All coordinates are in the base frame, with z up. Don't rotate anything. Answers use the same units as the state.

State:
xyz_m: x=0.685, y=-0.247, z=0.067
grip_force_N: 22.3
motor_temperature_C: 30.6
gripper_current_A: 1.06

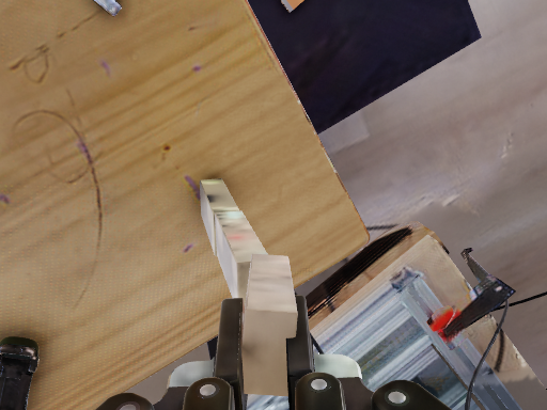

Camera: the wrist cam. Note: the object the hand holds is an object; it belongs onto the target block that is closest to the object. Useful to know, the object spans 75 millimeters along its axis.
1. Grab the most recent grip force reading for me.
22.3 N
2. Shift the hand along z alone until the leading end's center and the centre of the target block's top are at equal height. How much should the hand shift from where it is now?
x=0.000, y=0.000, z=-0.010
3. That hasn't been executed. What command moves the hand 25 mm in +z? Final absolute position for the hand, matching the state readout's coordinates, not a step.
x=0.685, y=-0.247, z=0.092
